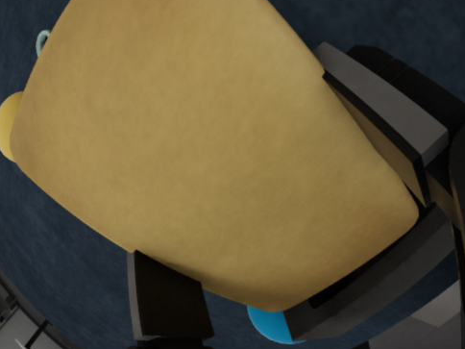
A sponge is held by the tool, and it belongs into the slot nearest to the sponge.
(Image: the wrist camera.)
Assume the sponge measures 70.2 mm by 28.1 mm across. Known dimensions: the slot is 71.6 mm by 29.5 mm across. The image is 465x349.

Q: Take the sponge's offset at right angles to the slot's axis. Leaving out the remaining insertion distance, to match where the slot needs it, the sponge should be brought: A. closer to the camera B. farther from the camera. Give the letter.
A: A

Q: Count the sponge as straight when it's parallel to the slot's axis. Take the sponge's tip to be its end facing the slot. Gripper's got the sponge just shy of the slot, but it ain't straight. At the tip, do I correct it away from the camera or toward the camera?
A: Toward

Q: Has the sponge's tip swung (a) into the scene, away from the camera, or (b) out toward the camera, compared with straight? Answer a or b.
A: a

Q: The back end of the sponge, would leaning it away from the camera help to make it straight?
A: Yes

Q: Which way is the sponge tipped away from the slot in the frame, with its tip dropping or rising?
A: dropping

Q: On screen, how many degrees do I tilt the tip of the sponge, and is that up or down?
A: 12°, up

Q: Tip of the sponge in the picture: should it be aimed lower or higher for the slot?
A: higher

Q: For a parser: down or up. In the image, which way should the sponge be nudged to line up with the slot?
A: up
